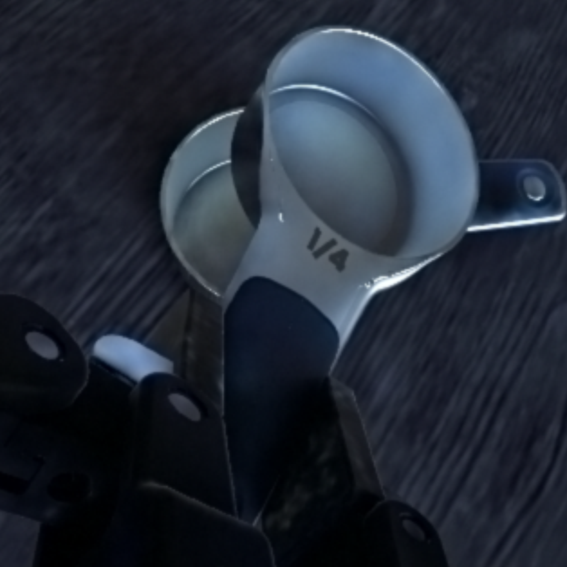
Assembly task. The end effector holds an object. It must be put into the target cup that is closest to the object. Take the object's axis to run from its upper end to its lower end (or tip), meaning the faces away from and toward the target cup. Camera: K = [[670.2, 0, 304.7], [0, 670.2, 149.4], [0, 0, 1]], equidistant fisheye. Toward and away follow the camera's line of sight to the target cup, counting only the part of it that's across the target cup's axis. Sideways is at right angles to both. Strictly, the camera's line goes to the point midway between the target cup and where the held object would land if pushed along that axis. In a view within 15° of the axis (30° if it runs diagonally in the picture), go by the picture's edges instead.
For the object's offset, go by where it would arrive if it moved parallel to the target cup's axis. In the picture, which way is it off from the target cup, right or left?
right

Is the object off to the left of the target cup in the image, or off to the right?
It's off to the right.

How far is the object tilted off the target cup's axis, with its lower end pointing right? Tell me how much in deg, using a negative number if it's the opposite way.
-15

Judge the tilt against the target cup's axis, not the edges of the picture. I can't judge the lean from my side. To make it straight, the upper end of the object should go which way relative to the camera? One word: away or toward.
toward

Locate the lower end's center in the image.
(326, 177)

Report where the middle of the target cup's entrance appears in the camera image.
(273, 201)

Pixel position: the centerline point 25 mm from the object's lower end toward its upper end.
(382, 136)

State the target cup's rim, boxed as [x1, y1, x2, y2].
[166, 109, 375, 304]

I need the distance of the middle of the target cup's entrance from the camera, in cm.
19.6 cm

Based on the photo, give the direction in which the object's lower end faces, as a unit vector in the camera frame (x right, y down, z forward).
[-0.49, 0.41, 0.77]

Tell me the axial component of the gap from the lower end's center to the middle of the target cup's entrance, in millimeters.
27.7 mm

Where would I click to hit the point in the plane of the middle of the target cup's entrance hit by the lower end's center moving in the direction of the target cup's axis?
(302, 217)

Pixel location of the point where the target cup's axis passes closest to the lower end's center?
(292, 159)
